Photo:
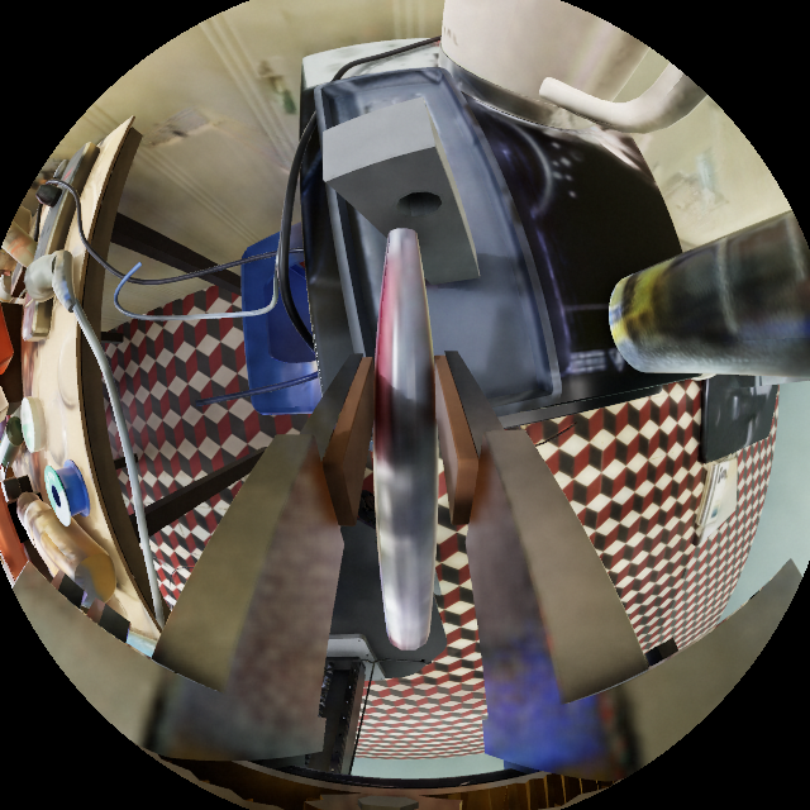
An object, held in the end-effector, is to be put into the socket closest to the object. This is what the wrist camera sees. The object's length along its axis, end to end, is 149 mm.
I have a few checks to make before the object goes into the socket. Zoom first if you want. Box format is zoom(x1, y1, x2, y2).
zoom(280, 110, 520, 350)
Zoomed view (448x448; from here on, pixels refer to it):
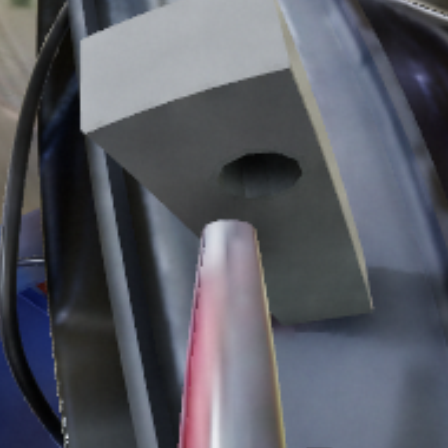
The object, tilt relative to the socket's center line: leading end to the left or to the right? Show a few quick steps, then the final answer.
Leading end at (229, 229)
30 mm back along its center line: (232, 425)
If it were straight, that would be at (253, 422)
The difference has a component of 22.3 px to the left
At about 7.04 px/mm, that's 22.3 / 7.04 = 3.2 mm
Its back end leans asin(3.2 / 30) = 6° that way, so its leading end points to the right
=> Right
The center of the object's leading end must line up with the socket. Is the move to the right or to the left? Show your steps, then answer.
Leading end at (229, 229), socket at (259, 176)
Gap along the axis ≈ 4.9 mm
Pushed straight in, it lands at (225, 203)
Its miss has a component of 37.7 px to the left
Scale that way ≈ 6.88 px/mm
Offset = 37.7 / 6.88 = 5.5 mm
=> Right
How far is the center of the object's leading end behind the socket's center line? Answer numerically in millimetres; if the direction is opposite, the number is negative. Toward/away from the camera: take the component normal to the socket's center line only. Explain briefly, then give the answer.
Leading end at (229, 229), socket at (259, 176)
Gap along the axis ≈ 4.9 mm
Pushed straight in, it lands at (225, 203)
Its miss has a component of 22.5 px away from the viewer
Scale that way ≈ 3.34 px/mm
Offset = 22.5 / 3.34 = 6.7 mm
=> 6.7
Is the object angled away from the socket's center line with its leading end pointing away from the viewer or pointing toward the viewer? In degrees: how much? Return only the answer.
Toward, 5°
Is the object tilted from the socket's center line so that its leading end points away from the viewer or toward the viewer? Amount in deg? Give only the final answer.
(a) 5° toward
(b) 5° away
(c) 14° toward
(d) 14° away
a
